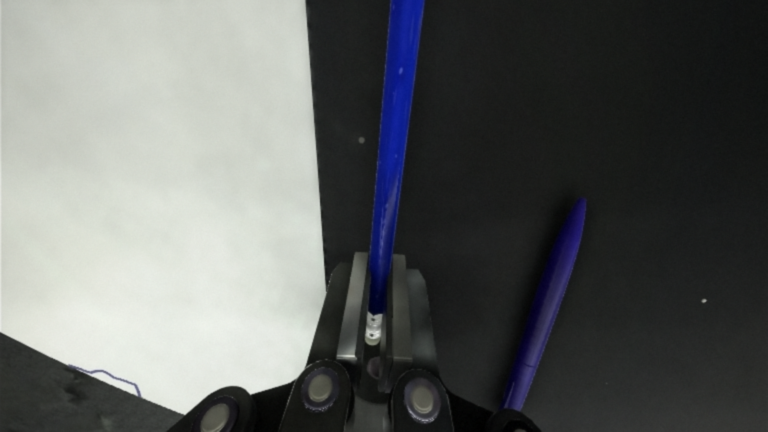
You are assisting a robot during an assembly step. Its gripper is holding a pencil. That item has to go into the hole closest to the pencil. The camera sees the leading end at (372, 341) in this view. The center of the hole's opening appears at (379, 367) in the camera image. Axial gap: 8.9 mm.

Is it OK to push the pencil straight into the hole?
Not yet. Swing the pencil's back end 6.0 degrees away from the viewer, pivoting on its leading end. Move the pencil 4 mm to the right and 3 mm toward the viewer. Then guide it straight in.
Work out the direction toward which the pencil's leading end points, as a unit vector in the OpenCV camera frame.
[-0.09, 0.91, 0.41]
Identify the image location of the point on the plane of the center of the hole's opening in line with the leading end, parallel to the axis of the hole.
(370, 358)
